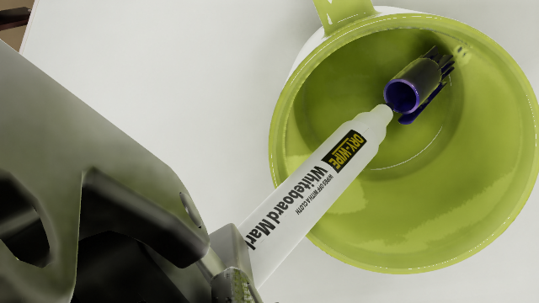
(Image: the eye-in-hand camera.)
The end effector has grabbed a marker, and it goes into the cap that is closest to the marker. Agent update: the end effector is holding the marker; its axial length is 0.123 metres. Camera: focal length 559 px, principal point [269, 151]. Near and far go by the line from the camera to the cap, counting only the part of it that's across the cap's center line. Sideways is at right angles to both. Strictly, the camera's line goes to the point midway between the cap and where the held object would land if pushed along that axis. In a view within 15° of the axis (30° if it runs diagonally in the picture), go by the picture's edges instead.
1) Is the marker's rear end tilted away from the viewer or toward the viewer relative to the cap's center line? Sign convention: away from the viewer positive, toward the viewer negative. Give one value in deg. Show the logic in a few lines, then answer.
If it were straight, the marker would be seen about 37° from end-on
It's seen about 35° from end-on
Its rear end leans 37 - 35 = 2° toward the viewer, so its leading end points away from the viewer
Answer: -2
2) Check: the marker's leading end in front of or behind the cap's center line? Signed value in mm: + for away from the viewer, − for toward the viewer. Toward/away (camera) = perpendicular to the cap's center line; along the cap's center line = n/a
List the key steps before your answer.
Leading end at [391, 104], cap at [400, 96]
Gap along the axis ≈ 18.0 mm
Pushed straight in, it lands at [412, 84]
Its miss has a component of 17.1 px toward the viewer
Scale that way ≈ 2.14 px/mm
Offset = 17.1 / 2.14 = 8.0 mm
Answer: -8.0
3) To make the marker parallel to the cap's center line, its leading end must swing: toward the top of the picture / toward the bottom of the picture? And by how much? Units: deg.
2° down
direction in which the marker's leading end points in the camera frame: [0.55, -0.48, 0.68]
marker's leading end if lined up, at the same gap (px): [380, 116]
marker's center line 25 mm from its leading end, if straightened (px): [358, 135]
